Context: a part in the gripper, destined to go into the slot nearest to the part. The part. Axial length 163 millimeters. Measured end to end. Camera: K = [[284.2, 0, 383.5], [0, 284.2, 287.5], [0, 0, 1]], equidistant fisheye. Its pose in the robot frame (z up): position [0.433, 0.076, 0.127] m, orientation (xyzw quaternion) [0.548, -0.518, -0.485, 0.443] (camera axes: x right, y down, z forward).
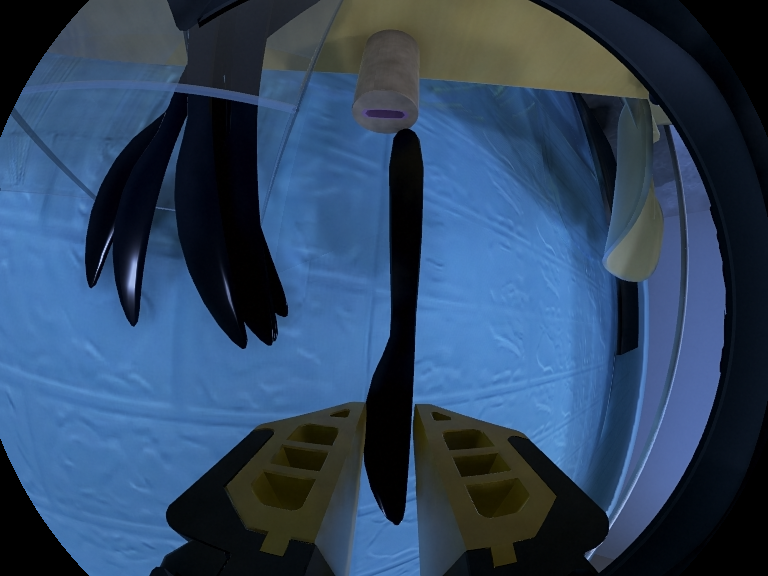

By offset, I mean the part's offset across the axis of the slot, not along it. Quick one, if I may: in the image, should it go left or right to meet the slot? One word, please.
left

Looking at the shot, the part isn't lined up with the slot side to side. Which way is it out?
Right

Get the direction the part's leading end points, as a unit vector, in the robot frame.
[-0.02, 0.01, -1.00]

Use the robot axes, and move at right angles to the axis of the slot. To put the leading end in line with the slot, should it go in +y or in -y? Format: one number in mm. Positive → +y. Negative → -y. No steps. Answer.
10

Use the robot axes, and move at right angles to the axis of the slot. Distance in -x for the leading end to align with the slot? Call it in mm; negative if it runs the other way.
-9

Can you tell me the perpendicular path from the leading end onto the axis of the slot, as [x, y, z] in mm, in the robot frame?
[8.7, 9.6, 0.0]

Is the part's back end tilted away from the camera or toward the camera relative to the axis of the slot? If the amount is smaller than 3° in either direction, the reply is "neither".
neither

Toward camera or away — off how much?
9 mm away from the camera.

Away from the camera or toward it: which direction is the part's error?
Away from the camera.

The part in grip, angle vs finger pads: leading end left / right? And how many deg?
2.2° right

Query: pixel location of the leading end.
[406, 130]

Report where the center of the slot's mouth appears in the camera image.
[384, 114]

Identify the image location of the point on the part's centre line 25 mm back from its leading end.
[405, 177]

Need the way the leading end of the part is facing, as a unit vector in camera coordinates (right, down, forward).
[0.06, -0.99, 0.16]

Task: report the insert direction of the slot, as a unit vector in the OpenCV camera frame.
[0.07, -0.99, 0.14]

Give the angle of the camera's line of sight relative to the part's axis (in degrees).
48.9

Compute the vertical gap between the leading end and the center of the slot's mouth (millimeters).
1

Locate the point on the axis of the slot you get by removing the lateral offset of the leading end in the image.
[384, 116]

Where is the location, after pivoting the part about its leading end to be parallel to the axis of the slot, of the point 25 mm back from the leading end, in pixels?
[404, 177]

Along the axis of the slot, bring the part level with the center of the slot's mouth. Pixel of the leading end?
[407, 128]
